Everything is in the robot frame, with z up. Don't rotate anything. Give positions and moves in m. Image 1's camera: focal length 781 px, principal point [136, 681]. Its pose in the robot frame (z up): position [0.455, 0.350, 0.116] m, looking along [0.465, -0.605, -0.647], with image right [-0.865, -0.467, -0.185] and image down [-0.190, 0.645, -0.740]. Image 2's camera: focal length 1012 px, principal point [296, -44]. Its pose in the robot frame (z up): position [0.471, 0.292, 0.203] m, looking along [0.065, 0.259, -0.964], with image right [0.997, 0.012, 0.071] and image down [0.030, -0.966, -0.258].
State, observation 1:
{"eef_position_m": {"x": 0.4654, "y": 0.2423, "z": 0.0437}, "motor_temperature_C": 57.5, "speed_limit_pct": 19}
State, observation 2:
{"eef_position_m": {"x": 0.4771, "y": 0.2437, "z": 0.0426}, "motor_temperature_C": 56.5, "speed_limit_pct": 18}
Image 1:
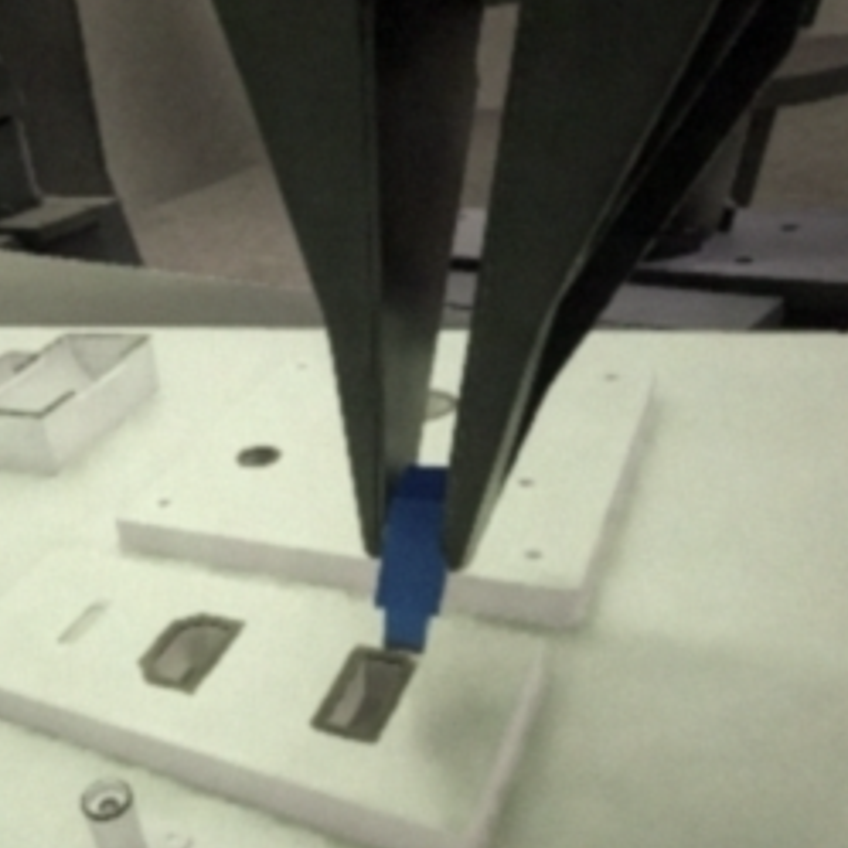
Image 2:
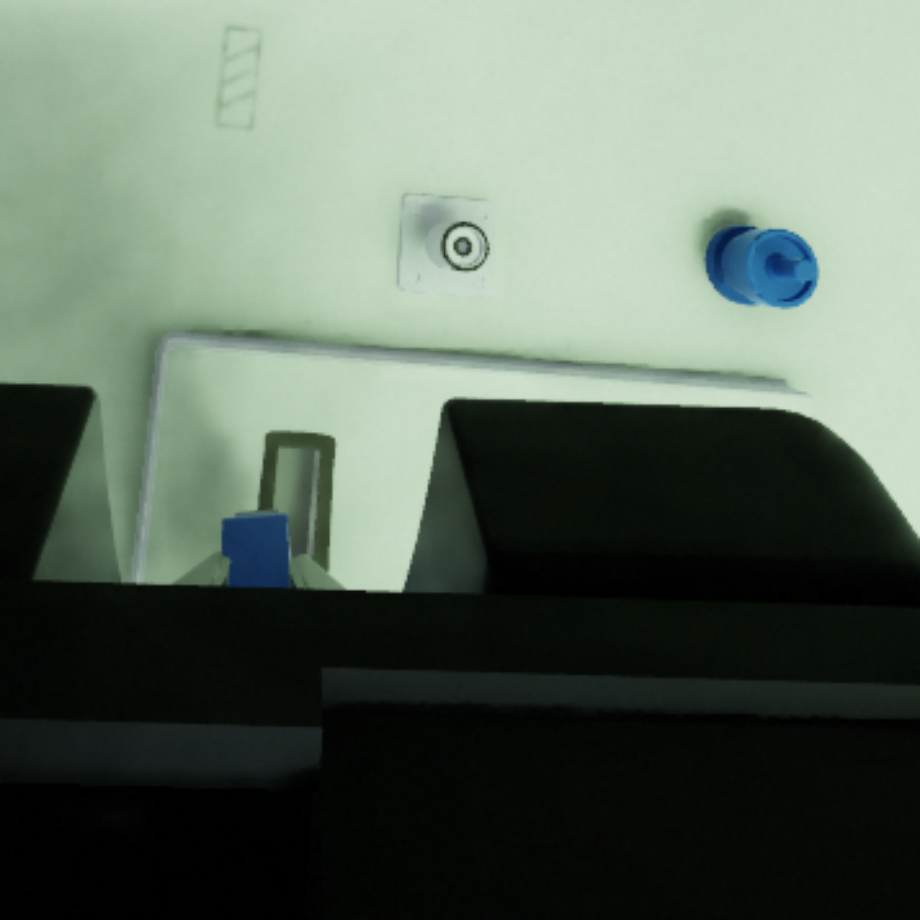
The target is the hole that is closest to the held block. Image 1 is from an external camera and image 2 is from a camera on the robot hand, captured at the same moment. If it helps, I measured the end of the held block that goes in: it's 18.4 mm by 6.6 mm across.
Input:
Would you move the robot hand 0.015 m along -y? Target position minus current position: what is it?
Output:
{"x": 0.0000, "y": -0.0150, "z": 0.0000}
